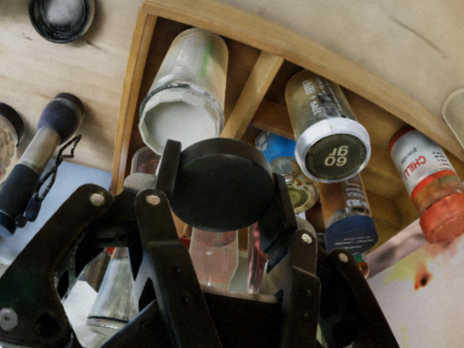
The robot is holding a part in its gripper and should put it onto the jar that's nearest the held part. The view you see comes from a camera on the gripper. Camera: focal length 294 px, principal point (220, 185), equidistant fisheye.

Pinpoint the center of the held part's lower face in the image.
(220, 181)
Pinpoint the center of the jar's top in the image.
(178, 132)
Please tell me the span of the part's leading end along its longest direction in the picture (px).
103 px
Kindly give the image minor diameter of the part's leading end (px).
78 px
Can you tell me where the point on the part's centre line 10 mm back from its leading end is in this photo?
(221, 195)
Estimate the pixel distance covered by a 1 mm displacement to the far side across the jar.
1.4
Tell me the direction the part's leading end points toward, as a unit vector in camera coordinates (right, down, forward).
[-0.02, -0.67, 0.75]
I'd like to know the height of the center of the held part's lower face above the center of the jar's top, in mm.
27 mm
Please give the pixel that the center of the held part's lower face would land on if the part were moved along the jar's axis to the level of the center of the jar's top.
(223, 144)
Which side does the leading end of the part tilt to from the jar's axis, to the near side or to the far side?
far side
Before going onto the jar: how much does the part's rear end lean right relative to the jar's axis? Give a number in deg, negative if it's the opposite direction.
3
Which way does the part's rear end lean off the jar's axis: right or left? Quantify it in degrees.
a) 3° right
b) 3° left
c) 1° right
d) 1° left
a
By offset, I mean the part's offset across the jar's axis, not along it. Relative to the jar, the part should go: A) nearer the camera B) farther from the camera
A
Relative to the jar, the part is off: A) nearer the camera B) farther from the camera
B
